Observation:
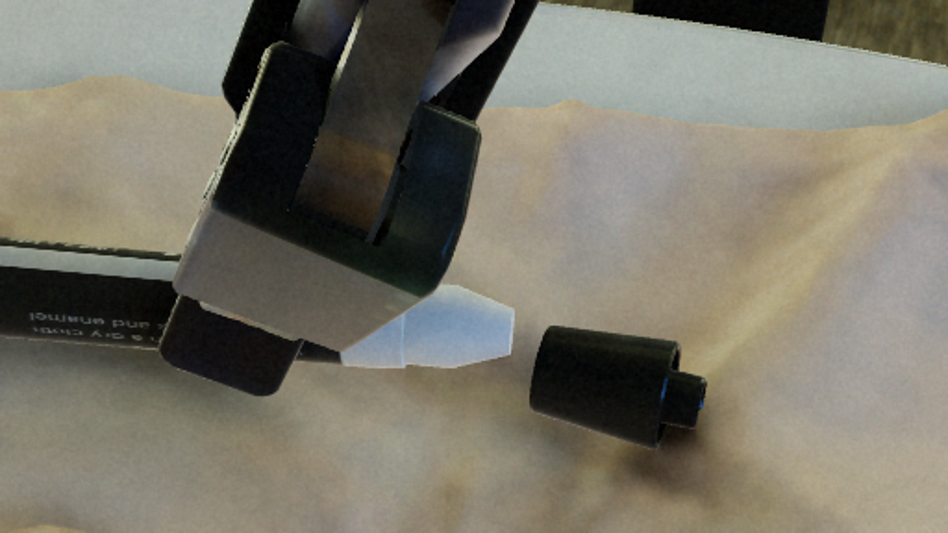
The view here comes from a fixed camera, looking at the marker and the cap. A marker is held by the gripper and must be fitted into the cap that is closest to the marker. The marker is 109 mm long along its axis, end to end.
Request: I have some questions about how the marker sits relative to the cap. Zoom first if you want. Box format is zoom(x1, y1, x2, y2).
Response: zoom(380, 170, 660, 450)
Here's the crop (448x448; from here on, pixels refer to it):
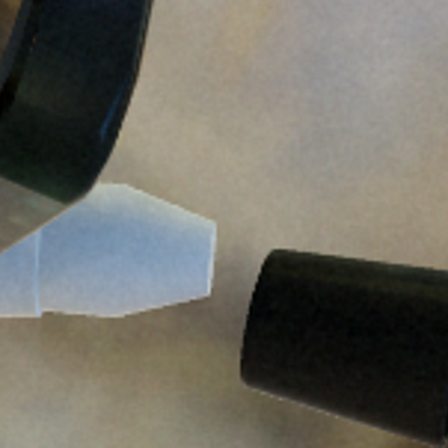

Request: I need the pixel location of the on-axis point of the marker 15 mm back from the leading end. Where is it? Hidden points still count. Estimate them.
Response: (74, 247)

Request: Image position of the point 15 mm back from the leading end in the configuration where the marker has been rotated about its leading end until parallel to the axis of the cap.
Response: (80, 230)

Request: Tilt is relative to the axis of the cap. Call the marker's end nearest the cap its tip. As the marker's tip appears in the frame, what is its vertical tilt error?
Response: Tip tilted up

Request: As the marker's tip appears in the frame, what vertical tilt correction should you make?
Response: Tip tilted down

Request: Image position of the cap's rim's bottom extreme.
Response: (245, 382)

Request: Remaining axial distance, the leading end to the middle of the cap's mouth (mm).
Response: 4.9 mm

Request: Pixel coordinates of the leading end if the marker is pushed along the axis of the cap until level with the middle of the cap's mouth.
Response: (255, 268)

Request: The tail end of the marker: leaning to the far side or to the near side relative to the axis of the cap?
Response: Near side

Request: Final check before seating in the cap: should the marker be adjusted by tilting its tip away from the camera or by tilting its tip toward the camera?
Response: It should be adjusted by tilting its tip 8° toward the camera.

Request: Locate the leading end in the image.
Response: (211, 259)

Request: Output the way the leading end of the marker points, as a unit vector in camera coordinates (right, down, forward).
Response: [0.99, 0.08, -0.09]

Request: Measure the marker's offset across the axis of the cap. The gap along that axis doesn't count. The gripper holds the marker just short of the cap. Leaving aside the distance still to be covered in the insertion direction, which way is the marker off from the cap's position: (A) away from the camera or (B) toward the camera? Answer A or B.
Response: B

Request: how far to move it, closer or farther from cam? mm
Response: farther, 8.7 mm
